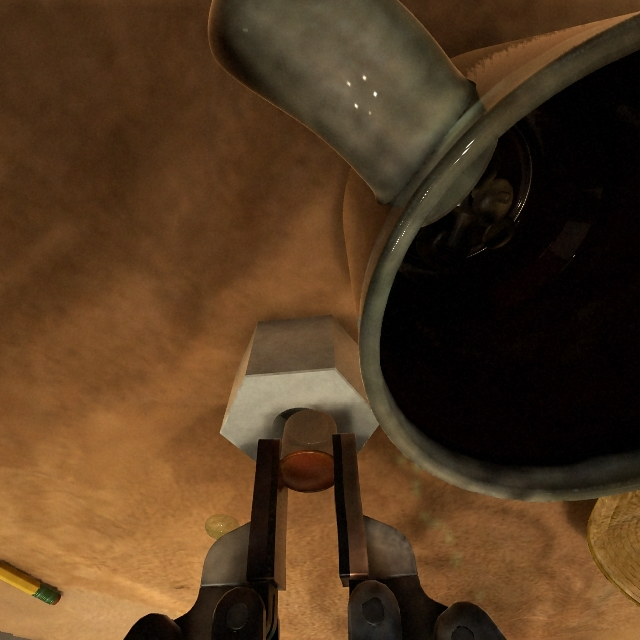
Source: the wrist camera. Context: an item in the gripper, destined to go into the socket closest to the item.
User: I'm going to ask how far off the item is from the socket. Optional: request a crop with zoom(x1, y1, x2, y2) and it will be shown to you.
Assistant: zoom(260, 370, 380, 490)
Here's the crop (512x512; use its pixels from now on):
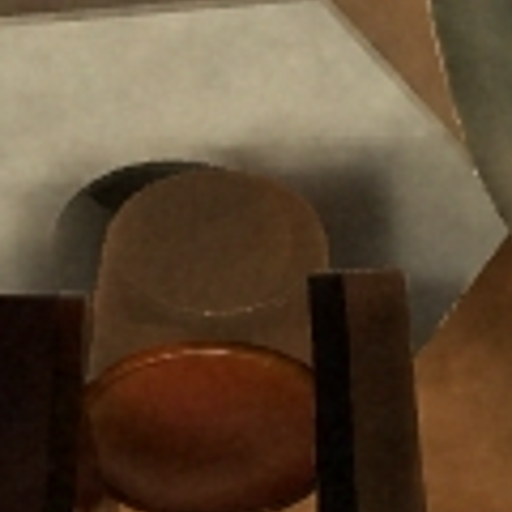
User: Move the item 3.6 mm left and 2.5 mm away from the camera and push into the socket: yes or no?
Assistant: Yes. It's already straight, so go ahead.
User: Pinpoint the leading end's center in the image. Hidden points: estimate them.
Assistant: (215, 242)
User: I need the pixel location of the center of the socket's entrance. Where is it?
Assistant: (171, 246)
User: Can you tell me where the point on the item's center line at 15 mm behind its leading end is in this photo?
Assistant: (210, 398)
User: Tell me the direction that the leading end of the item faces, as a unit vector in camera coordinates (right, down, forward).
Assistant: [0.00, -0.54, 0.84]
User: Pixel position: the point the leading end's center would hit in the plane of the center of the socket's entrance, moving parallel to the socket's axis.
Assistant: (215, 227)
